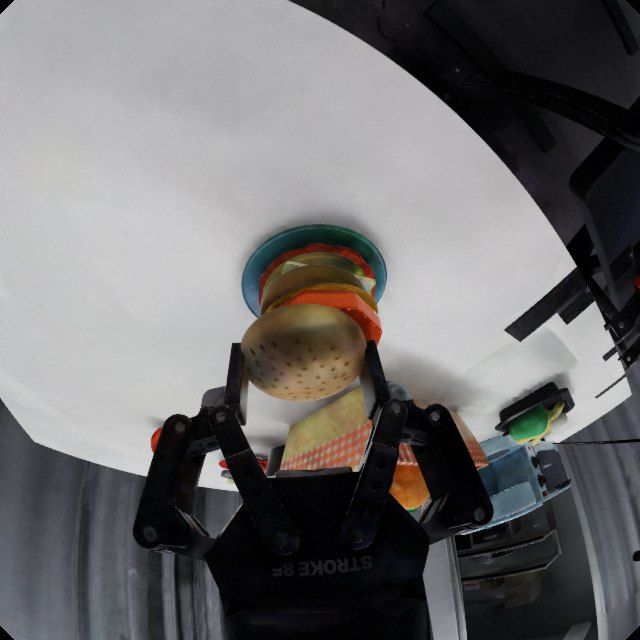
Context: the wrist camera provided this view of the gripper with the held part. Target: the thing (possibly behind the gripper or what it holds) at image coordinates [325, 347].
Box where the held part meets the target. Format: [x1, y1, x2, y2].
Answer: [150, 150, 470, 470]
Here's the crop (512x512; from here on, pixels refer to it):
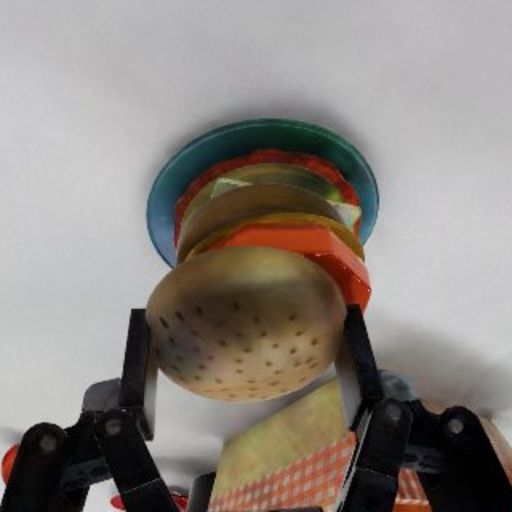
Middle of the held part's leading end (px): [244, 319]
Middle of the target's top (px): [280, 315]
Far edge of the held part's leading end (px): [252, 375]
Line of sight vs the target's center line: 53°
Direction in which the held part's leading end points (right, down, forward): [-0.09, -0.69, 0.72]
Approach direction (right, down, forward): [-0.09, -0.74, 0.67]
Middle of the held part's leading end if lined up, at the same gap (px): [281, 322]
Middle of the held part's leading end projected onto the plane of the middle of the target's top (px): [243, 312]
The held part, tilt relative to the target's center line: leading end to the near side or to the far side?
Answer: Far side
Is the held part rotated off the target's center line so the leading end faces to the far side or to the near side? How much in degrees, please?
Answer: 4° to the far side
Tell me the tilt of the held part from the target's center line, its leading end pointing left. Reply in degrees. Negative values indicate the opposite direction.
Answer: 0
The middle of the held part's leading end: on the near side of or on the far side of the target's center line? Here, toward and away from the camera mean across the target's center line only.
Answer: Near side
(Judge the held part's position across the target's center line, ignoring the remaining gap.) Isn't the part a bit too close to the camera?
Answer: Yes
